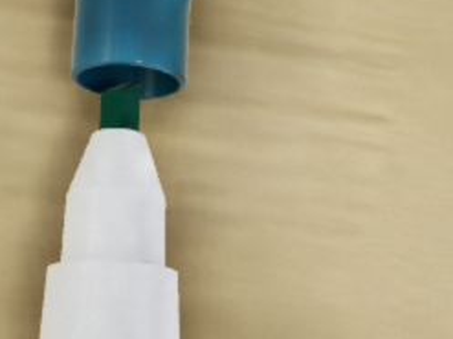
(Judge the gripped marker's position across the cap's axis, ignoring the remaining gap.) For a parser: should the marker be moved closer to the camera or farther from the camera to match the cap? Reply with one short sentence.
It should be moved farther from the camera.
